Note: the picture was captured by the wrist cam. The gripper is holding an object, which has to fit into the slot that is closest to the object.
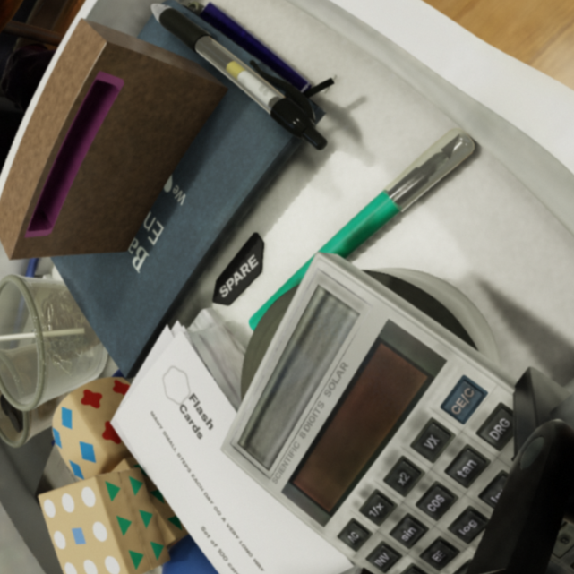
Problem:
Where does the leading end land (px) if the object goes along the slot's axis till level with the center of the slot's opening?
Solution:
x=89, y=133
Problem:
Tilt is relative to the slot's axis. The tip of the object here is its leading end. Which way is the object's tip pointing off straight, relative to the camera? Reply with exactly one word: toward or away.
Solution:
away
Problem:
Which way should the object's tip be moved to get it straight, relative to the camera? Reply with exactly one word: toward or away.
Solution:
toward
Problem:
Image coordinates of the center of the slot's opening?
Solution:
x=68, y=161
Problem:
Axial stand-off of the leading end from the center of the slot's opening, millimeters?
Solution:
116 mm
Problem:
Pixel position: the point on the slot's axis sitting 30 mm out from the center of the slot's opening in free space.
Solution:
x=98, y=205
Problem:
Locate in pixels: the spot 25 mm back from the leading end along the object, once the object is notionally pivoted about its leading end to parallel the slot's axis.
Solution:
x=329, y=426
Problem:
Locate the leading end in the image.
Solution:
x=271, y=359
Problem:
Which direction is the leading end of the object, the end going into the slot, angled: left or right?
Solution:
left
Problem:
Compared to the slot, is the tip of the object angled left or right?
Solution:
Left.
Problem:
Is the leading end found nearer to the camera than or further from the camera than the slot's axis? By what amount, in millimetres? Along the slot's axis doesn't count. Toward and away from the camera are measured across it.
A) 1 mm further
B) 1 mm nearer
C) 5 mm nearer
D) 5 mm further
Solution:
C
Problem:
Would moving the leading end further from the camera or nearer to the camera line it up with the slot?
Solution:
further
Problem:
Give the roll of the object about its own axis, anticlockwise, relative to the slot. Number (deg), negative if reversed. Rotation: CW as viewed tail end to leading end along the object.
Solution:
2
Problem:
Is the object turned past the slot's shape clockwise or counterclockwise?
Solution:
counterclockwise
